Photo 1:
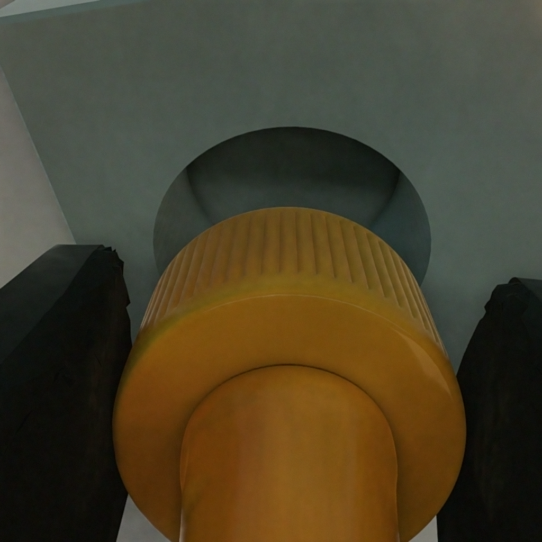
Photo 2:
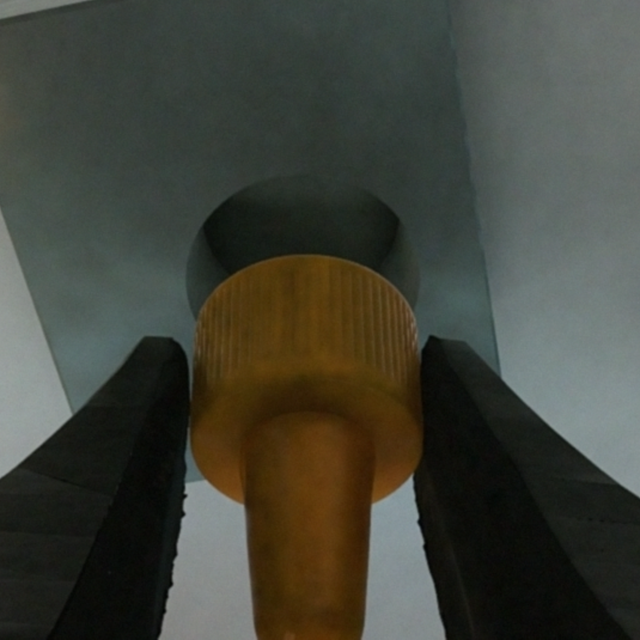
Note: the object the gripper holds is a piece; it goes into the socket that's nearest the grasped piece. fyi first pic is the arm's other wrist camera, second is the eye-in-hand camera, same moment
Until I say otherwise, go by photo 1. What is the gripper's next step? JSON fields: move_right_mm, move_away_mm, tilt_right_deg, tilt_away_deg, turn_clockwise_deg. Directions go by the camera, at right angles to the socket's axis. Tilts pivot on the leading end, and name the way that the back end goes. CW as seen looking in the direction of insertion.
{"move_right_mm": 0.2, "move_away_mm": 0.0, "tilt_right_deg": -1, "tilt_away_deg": 15, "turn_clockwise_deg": 0}
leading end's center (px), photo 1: (286, 339)
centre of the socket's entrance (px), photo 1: (290, 257)
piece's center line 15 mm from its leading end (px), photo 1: (287, 417)
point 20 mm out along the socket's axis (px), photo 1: (288, 363)
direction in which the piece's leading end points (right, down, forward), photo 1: [0.02, -0.36, 0.93]
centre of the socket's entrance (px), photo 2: (302, 283)
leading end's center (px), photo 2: (305, 335)
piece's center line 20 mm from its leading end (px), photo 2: (307, 453)
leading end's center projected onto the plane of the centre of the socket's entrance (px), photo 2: (304, 283)
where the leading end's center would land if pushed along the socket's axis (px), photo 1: (288, 257)
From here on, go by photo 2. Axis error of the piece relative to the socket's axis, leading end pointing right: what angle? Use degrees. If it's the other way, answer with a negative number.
+1
